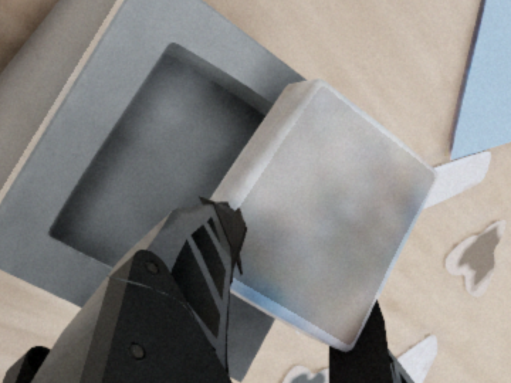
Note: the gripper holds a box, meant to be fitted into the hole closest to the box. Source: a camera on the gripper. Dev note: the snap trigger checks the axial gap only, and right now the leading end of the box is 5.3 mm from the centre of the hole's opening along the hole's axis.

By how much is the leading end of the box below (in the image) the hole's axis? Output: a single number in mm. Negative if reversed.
6.0
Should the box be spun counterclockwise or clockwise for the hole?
Counterclockwise
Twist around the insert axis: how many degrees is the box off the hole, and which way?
4°, clockwise
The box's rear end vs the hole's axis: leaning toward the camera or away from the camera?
away
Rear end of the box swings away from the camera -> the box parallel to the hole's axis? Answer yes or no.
no
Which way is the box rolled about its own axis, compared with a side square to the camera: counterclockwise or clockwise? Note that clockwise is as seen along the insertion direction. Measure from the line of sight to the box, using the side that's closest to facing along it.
clockwise
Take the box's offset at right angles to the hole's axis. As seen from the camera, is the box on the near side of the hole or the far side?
far
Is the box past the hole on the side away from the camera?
Yes
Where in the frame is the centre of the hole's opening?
[192, 181]
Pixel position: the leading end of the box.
[295, 211]
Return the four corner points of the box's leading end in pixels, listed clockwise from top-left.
[284, 73], [396, 174], [305, 340], [172, 255]
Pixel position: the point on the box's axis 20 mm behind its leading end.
[331, 213]
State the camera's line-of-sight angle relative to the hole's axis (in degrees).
17°
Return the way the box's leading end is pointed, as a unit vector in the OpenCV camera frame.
[-0.54, -0.09, 0.83]
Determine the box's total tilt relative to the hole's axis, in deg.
5°
